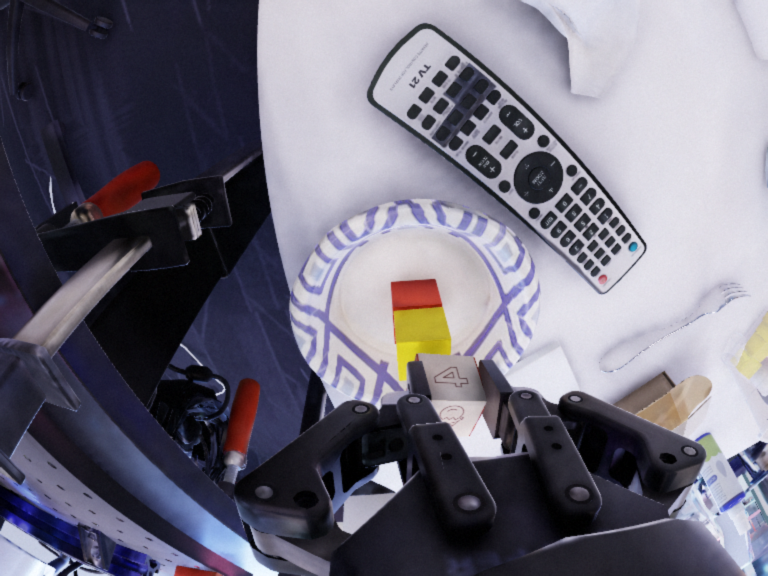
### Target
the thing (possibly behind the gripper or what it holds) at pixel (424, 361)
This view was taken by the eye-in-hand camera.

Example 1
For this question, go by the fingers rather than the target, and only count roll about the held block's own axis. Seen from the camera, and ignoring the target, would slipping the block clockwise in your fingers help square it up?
No
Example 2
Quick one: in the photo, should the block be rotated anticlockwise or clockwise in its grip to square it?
It should be rotated anticlockwise in its grip.
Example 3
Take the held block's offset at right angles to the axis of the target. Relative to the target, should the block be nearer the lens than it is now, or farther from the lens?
Farther
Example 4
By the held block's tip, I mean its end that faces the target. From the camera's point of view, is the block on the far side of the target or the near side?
The near side
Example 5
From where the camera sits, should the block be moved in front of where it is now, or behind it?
behind
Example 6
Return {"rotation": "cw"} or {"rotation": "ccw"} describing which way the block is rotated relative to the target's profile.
{"rotation": "cw"}
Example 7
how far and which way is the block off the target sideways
6.4 mm right
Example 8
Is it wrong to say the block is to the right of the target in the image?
No
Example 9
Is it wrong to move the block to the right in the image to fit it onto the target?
Yes
